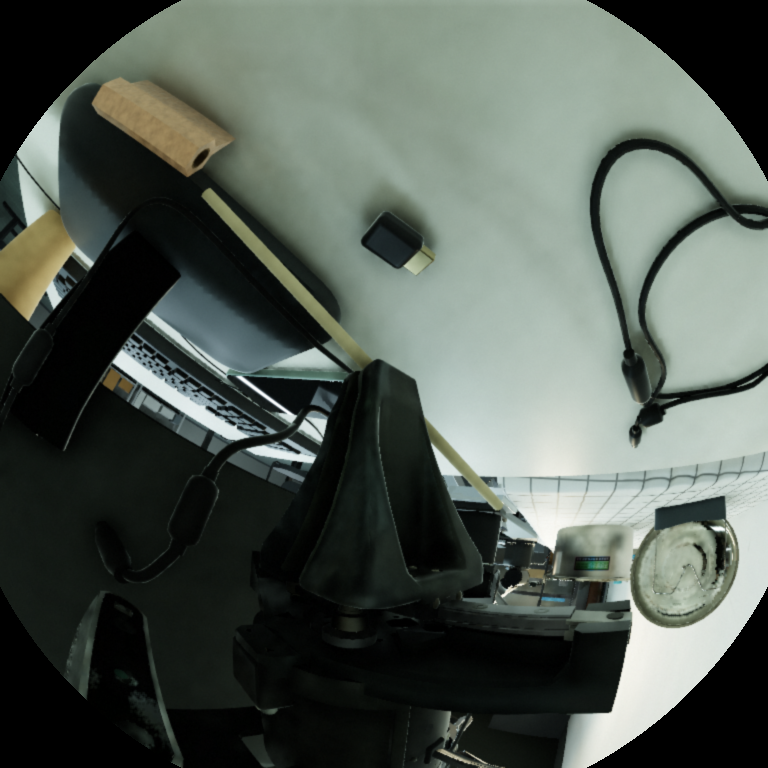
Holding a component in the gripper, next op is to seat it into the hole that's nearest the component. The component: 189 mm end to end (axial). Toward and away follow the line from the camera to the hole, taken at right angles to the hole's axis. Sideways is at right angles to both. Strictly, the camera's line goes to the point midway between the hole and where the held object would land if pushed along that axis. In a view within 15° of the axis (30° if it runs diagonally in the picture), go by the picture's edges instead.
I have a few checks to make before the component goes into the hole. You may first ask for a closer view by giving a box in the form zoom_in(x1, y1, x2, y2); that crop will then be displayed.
zoom_in(130, 100, 300, 270)
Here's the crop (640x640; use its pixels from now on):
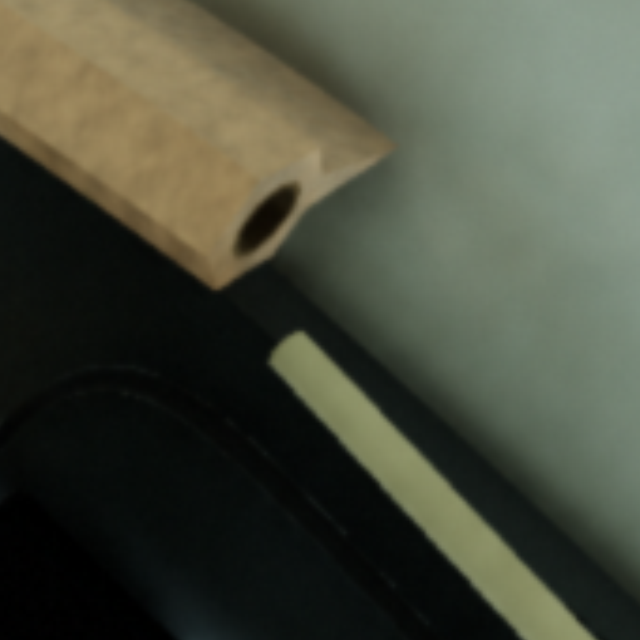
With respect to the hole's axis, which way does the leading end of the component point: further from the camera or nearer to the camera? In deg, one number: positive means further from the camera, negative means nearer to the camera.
13
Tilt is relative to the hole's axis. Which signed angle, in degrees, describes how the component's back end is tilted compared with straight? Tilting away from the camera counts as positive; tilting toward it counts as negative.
-13°
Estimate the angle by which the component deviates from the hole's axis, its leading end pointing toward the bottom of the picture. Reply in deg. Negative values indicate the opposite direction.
-7
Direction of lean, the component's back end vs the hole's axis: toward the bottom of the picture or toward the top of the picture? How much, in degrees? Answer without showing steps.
7° down
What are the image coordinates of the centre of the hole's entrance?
(266, 219)
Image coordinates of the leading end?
(288, 349)
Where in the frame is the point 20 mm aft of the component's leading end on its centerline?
(411, 481)
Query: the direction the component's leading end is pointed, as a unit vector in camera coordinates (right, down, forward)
[-0.64, -0.69, -0.34]
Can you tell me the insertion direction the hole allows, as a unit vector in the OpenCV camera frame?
[-0.68, -0.52, -0.53]
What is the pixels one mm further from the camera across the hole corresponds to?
3.6
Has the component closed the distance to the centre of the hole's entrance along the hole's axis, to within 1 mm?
No
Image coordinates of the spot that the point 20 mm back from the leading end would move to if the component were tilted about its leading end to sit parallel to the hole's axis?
(439, 466)
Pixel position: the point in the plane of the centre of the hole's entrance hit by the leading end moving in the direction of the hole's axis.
(207, 288)
